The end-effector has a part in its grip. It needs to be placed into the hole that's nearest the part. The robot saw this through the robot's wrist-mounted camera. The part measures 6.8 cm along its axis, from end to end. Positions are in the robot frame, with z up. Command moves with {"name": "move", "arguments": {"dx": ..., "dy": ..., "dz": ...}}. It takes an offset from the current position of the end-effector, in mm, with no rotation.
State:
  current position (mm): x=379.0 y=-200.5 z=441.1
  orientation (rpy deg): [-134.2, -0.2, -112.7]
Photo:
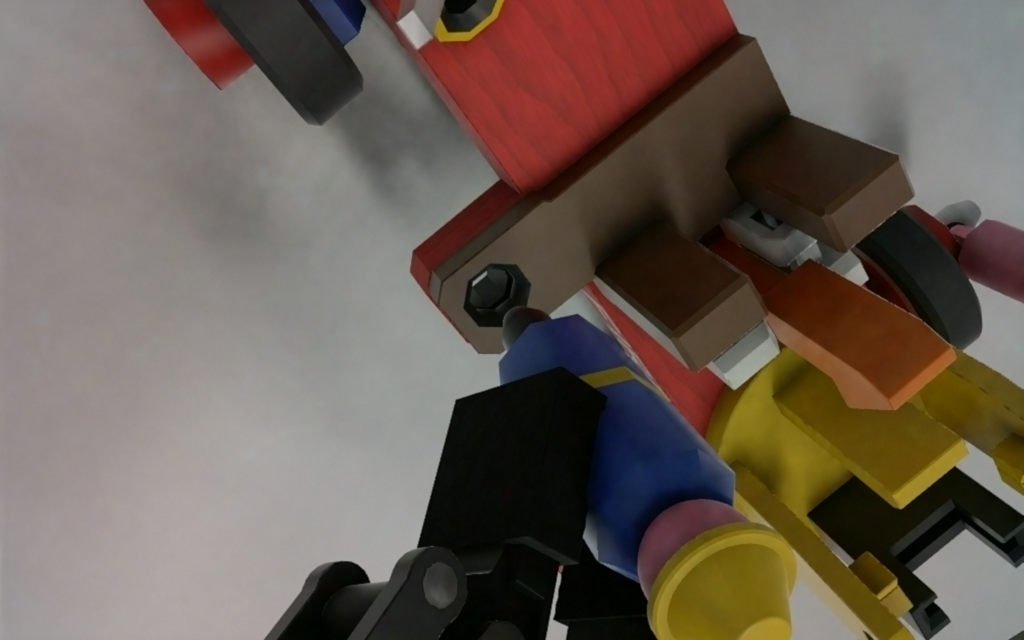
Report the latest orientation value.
[-134.2, -0.2, -112.7]

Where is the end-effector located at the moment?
x=379.0 y=-200.5 z=441.1

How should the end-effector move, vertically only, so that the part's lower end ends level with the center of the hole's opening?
{"name": "move", "arguments": {"dx": 0.0, "dy": 0.0, "dz": -23.6}}

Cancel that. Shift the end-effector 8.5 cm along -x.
{"name": "move", "arguments": {"dx": -85.0, "dy": 0.0, "dz": 0.0}}
